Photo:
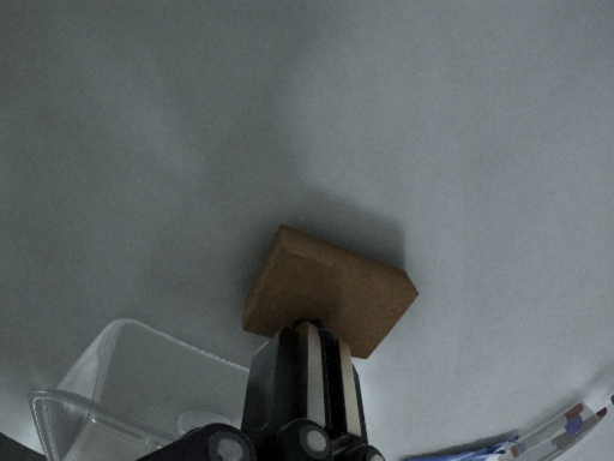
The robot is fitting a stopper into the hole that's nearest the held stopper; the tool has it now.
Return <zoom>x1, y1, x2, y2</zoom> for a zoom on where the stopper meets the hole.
<zoom>270, 250, 390, 370</zoom>
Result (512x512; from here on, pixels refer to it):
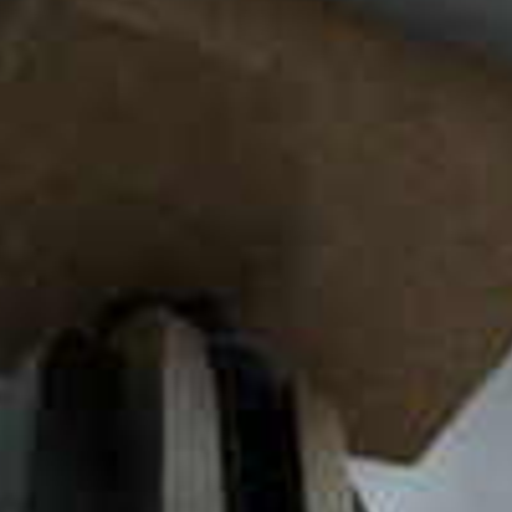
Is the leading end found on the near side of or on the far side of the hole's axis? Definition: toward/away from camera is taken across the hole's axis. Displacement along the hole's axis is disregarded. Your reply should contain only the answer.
near side
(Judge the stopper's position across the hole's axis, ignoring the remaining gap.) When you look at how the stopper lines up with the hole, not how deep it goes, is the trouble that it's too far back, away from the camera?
No
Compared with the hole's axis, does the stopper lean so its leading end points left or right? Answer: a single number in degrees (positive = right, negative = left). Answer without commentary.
-1
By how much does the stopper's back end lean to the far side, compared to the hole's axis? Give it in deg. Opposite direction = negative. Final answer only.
-1
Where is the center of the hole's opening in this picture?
[141, 334]
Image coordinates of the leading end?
[191, 314]
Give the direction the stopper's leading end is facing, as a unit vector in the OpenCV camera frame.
[-0.11, -0.43, 0.90]
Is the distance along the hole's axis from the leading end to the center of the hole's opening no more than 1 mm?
yes
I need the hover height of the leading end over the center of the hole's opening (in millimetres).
0.6
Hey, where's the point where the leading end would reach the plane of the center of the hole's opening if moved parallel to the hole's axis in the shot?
[190, 309]
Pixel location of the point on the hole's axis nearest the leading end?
[141, 339]
